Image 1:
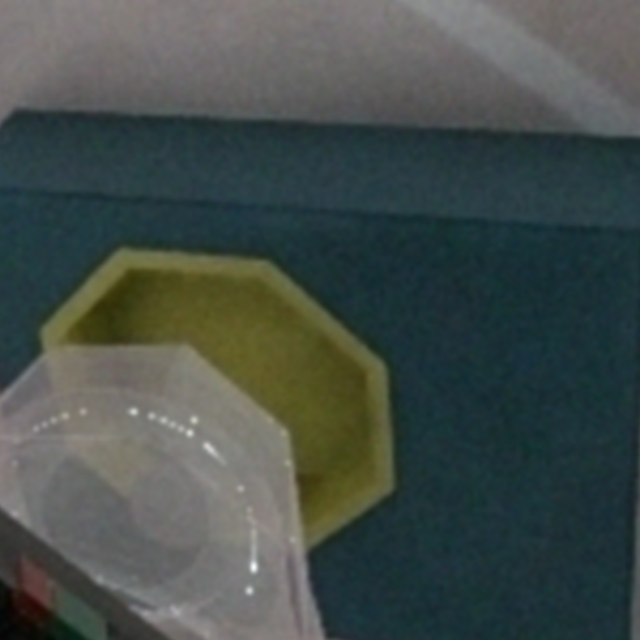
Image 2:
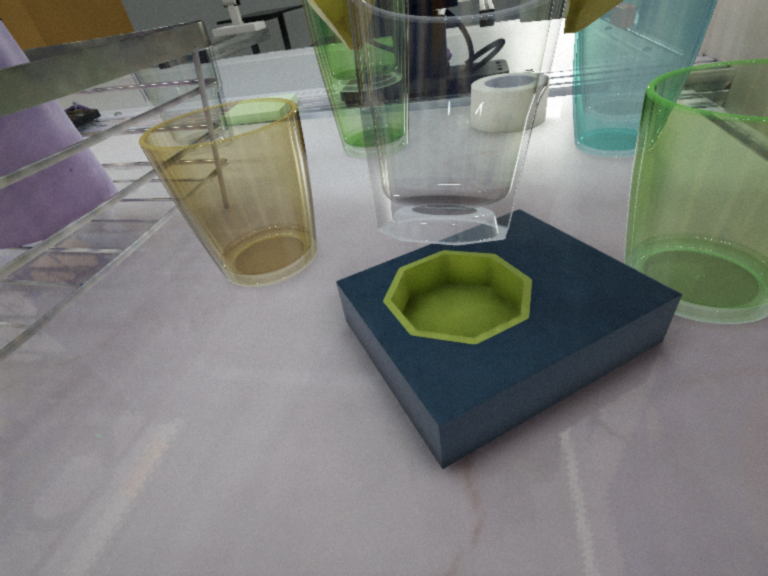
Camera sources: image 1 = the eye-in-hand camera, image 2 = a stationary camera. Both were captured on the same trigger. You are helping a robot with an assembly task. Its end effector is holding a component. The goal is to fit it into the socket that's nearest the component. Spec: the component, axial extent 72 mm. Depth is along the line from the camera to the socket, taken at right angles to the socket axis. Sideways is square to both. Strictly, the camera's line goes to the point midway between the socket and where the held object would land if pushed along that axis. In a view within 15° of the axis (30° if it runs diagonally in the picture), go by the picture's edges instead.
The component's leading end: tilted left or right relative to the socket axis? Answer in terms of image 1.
left
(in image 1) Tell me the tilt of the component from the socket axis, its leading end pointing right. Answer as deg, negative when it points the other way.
-6
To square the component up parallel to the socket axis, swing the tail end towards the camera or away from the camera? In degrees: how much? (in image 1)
19 degrees away
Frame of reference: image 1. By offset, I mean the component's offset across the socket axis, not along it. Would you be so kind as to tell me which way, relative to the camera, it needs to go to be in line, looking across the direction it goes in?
Away from the camera
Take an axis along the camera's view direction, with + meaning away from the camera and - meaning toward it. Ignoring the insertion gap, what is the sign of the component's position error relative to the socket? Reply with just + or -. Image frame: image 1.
-
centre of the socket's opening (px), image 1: (214, 408)
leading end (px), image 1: (133, 492)
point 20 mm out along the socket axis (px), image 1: (167, 491)
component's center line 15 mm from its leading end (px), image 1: (115, 544)
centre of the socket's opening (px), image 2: (457, 290)
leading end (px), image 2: (443, 229)
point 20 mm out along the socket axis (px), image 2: (456, 247)
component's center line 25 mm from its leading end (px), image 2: (446, 156)
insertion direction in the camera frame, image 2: [0.13, 0.78, 0.61]
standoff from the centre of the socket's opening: 0.0261 m
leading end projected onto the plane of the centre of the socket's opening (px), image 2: (446, 286)
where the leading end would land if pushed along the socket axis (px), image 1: (197, 383)
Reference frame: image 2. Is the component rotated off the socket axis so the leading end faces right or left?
left
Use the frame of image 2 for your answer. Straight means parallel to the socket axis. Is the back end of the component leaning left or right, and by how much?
Right, 5°
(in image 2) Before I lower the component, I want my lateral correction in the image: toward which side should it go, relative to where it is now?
The right.
